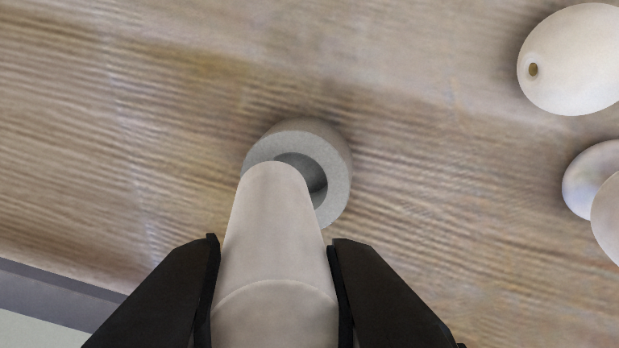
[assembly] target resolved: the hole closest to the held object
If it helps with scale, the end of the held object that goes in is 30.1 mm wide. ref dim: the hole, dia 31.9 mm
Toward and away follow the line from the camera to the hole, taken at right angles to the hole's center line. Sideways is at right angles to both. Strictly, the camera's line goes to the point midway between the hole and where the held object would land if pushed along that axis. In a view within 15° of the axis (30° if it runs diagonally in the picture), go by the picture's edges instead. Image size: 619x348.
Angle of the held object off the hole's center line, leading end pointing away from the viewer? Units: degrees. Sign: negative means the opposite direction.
+11

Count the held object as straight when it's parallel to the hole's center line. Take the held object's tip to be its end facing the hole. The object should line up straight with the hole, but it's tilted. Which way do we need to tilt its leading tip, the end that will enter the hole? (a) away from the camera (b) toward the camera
b

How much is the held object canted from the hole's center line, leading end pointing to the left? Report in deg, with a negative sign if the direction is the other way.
+10

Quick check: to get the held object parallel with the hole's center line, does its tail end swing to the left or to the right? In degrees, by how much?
10° left

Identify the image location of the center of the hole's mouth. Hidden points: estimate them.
(294, 184)

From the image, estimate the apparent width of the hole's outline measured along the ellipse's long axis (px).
68

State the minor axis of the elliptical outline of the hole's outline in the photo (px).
61

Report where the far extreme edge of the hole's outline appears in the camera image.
(279, 210)

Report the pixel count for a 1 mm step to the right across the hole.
2.1

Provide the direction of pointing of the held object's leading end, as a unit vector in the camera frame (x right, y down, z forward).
[-0.09, -0.28, 0.96]

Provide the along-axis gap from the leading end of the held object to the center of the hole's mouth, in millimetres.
18.8

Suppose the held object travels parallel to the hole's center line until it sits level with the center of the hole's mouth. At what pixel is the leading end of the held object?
(282, 178)

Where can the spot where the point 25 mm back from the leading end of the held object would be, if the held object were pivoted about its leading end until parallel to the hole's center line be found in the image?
(256, 222)

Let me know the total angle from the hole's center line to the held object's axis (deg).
15
